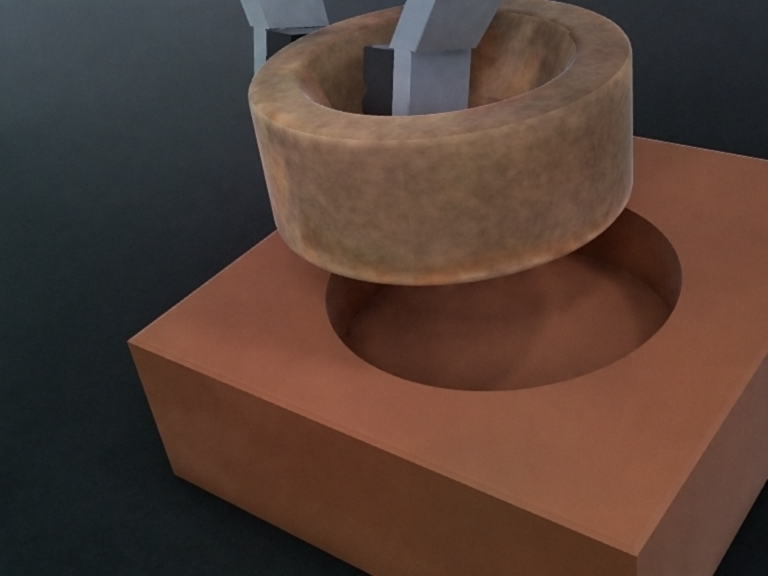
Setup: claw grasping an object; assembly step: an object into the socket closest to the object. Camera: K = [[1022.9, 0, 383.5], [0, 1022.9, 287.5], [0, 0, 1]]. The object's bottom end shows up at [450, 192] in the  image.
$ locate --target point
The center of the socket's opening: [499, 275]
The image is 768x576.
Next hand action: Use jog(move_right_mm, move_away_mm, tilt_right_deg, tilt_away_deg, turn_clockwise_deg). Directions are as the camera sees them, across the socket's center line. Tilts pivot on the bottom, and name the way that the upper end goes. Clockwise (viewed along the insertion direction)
jog(8.8, -5.8, 0, -2, 0)
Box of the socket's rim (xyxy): [326, 187, 681, 390]
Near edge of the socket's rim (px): [514, 390]
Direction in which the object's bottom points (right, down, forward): [0.13, 0.84, 0.53]
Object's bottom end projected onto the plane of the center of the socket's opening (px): [459, 265]
